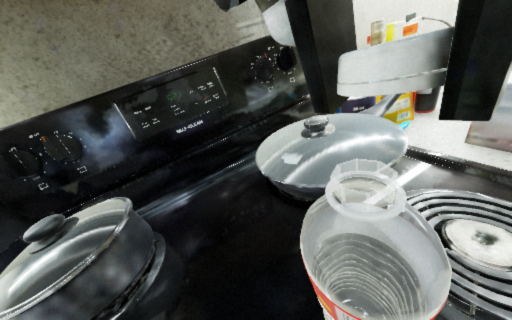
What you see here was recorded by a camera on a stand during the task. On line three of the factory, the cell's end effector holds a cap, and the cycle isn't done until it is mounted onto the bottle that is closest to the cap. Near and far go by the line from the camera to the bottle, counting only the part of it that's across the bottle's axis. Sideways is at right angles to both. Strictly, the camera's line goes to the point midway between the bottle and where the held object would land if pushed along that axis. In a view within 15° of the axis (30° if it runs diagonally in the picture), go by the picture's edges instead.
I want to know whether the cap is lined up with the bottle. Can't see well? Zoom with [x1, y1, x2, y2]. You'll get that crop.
[190, 0, 470, 280]
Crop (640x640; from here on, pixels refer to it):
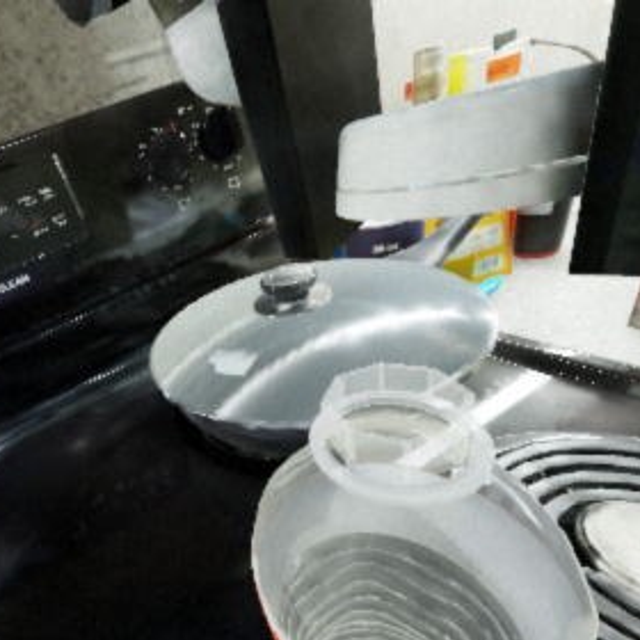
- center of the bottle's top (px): (393, 398)
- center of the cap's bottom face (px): (456, 197)
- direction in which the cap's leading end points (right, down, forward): [0.21, 0.89, 0.41]
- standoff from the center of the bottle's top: 32 mm
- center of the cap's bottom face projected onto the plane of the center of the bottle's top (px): (442, 387)
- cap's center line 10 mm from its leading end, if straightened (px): (463, 110)
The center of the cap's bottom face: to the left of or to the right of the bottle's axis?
right
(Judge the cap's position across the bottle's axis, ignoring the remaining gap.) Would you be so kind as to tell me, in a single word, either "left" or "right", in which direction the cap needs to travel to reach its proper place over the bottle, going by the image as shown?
left
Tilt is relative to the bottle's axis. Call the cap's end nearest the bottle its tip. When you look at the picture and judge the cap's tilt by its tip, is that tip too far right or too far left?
The tip is too far left.
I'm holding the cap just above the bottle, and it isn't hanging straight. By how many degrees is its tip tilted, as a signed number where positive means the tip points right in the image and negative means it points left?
-2°
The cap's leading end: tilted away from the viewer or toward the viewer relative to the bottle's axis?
toward
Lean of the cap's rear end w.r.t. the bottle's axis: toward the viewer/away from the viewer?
away
